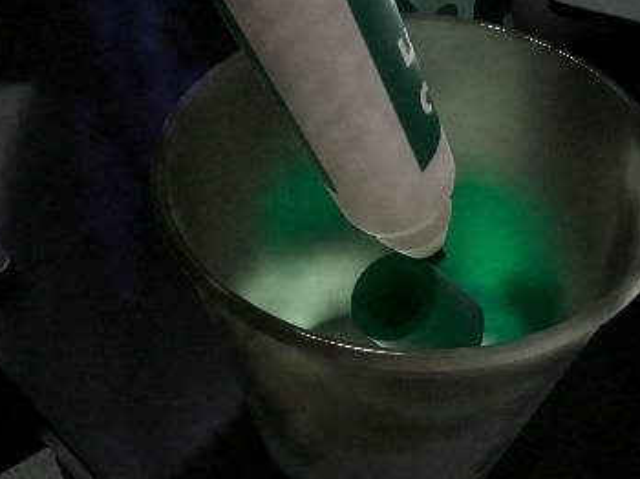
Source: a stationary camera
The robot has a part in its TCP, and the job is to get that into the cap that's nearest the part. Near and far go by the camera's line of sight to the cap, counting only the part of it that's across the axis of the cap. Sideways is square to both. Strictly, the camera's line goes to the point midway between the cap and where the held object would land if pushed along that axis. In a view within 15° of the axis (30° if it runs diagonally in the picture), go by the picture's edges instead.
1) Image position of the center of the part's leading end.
(430, 256)

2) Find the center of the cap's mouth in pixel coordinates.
(392, 295)

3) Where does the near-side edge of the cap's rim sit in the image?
(414, 316)

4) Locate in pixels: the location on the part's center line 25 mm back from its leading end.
(386, 166)

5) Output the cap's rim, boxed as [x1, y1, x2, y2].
[360, 262, 425, 329]

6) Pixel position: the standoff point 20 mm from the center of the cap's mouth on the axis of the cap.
(335, 248)

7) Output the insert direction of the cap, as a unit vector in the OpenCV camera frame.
[0.54, 0.30, 0.79]

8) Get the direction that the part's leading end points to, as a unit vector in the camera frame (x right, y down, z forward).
[0.39, 0.39, 0.84]

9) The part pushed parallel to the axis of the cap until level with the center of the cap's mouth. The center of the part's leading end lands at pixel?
(445, 271)

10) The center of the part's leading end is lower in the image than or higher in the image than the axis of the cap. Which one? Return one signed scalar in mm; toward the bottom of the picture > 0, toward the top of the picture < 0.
-8.8

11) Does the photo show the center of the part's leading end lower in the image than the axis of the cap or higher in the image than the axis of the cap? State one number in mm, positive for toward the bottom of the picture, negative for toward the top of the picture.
-8.8

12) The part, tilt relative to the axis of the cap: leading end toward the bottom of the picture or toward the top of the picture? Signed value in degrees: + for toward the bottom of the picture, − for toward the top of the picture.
10

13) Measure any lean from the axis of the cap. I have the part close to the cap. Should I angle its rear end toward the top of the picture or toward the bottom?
Bottom

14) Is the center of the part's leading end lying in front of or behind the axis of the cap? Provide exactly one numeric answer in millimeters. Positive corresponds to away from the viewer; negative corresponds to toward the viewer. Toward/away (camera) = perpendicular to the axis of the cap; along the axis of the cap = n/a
-4.6

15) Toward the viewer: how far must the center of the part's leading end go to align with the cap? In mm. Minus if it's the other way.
-4.6

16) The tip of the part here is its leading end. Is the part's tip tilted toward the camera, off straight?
No.
